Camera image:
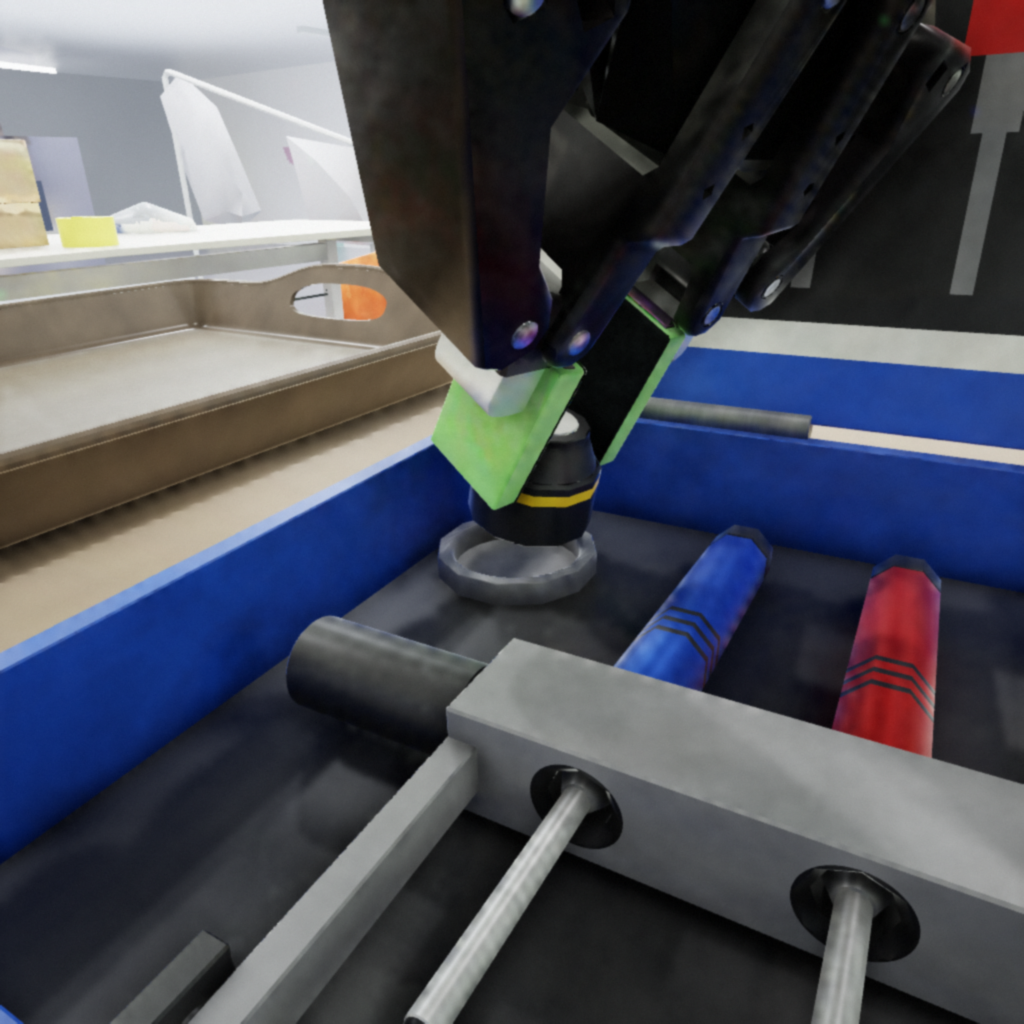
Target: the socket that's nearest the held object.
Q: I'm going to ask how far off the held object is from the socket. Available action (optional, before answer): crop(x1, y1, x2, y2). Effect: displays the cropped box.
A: crop(390, 380, 650, 640)
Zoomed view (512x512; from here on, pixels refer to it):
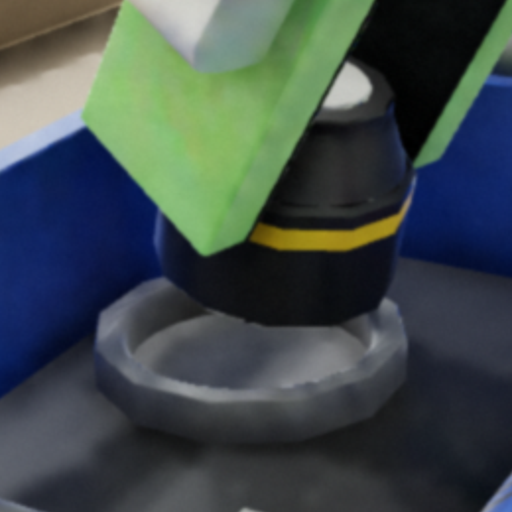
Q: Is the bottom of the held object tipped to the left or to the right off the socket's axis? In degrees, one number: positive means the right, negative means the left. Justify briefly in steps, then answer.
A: Bottom at [272, 265]
10 mm back along its center line: [285, 192]
If it were straight, that would be at [271, 187]
The difference has a component of 13.2 px to the right
At about 8.58 px/mm, that's 13.2 / 8.58 = 1.5 mm
Its back end leans asin(1.5 / 10) = 9° that way, so its bottom points to the left
=> -9
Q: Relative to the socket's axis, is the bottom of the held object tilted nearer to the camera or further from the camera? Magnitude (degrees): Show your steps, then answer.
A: If it were straight, the held object would be seen about 66° from end-on
It's seen about 58° from end-on
Its back end leans 66 - 58 = 8° nearer to the camera, so its bottom points further from the camera
=> 8° further
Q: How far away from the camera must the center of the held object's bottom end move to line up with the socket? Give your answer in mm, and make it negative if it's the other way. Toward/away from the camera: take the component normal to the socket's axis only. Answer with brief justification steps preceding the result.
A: Bottom at [272, 265], socket at [249, 325]
Gap along the axis ≈ 9.6 mm
Pushed straight in, it lands at [273, 336]
Its miss has a component of 11.3 px nearer to the camera
Scale that way ≈ 3.66 px/mm
Offset = 11.3 / 3.66 = 3.1 mm
=> 3.1
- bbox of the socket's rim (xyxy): [123, 272, 376, 386]
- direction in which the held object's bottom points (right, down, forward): [-0.13, 0.84, 0.53]
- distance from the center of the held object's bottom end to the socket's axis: 4.3 mm
